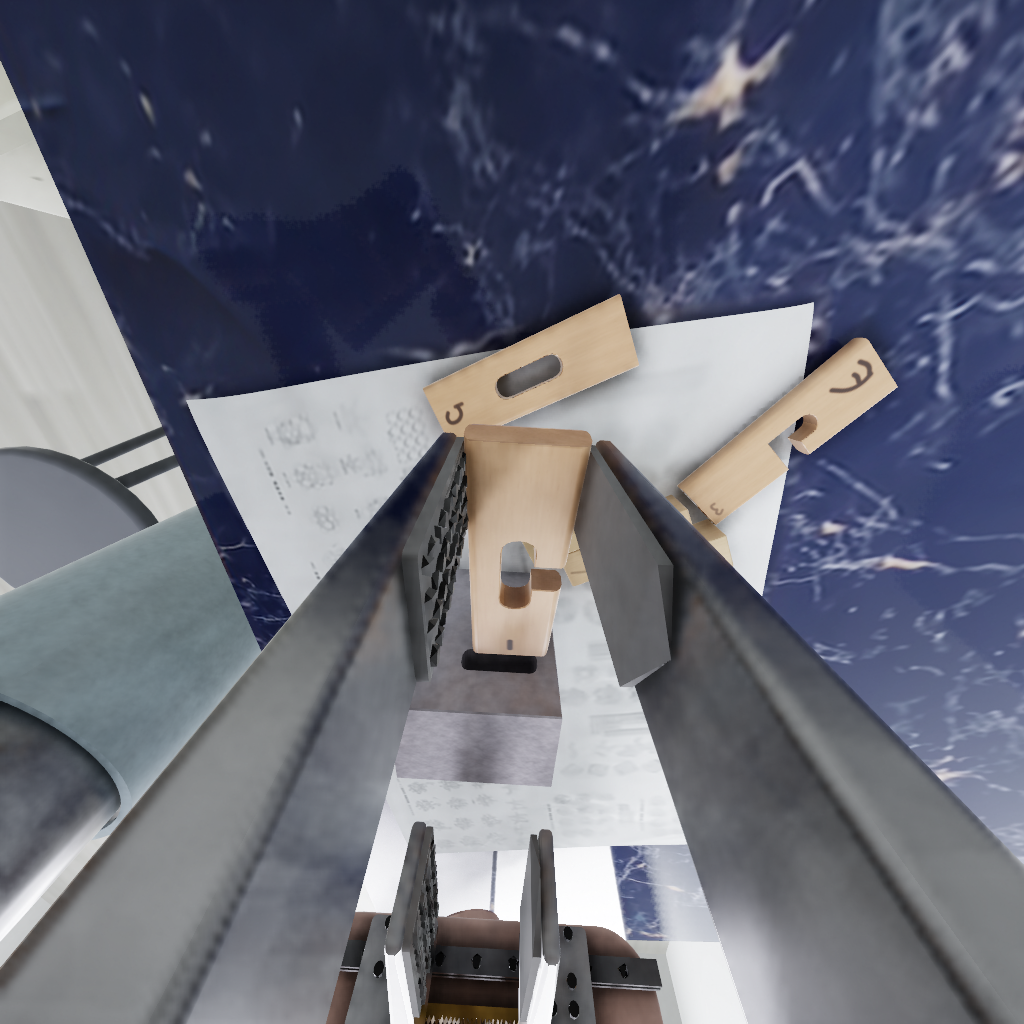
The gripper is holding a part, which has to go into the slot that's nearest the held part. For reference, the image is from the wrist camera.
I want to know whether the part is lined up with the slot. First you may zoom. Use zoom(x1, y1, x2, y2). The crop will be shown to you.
zoom(330, 320, 690, 680)
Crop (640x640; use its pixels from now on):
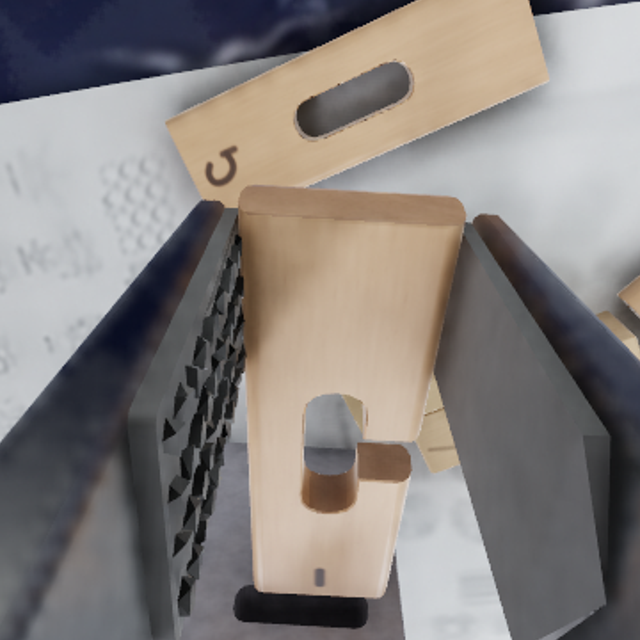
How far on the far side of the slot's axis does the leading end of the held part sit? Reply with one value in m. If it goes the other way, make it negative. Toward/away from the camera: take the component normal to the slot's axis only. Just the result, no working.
-0.002
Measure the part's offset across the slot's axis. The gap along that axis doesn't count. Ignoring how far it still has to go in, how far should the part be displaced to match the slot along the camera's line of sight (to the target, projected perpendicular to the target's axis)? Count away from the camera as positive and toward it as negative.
+2 mm
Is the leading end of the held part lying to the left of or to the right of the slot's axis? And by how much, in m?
0.004 m right
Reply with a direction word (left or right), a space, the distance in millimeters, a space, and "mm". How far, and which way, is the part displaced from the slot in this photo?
right 4 mm
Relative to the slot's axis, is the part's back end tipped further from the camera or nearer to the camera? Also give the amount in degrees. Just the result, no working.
15° nearer
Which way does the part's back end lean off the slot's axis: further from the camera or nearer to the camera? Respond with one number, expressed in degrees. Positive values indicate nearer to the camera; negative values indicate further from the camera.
15
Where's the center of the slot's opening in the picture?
(301, 606)
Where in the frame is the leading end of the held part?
(320, 577)
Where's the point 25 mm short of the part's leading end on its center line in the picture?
(326, 508)
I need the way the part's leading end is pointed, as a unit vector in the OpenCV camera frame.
[-0.05, 0.77, 0.63]
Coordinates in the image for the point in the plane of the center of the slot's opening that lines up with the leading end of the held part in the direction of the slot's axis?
(317, 614)
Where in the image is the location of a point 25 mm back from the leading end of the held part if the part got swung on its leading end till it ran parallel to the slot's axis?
(326, 484)
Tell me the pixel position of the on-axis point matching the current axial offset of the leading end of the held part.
(303, 569)
